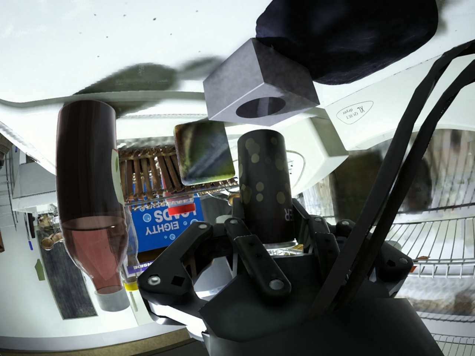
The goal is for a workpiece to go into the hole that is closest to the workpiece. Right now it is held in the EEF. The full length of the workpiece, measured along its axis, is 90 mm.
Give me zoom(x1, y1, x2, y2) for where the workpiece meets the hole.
zoom(180, 30, 410, 260)
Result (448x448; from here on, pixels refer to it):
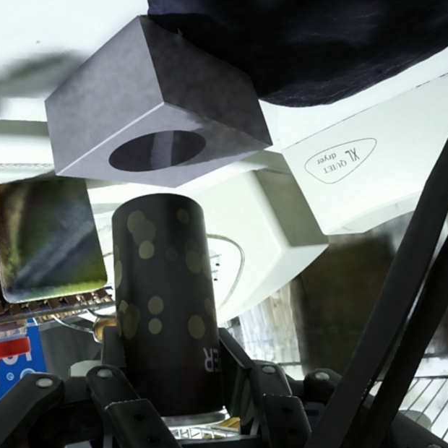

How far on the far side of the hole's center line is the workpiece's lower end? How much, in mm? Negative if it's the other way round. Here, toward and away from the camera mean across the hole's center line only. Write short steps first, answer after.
Leading end at (156, 213), hole at (157, 153)
Gap along the axis ≈ 27.7 mm
Pushed straight in, it lands at (144, 156)
Its miss has a component of 0.0 px away from the camera
Scale that way ≈ 0.8 px/mm
Offset = 0.0 / 0.8 = 0.0 mm
Final answer: 0.0

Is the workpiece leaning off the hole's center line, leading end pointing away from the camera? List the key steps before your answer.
If it were straight, the workpiece would be seen about 77° from end-on
It's seen about 64° from end-on
Its tail end leans 77 - 64 = 13° toward the camera, so its leading end points away from the camera
Final answer: yes
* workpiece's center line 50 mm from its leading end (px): (169, 324)
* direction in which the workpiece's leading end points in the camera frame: [-0.06, -0.96, 0.28]
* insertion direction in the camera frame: [-0.19, -0.98, 0.07]
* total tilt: 14°
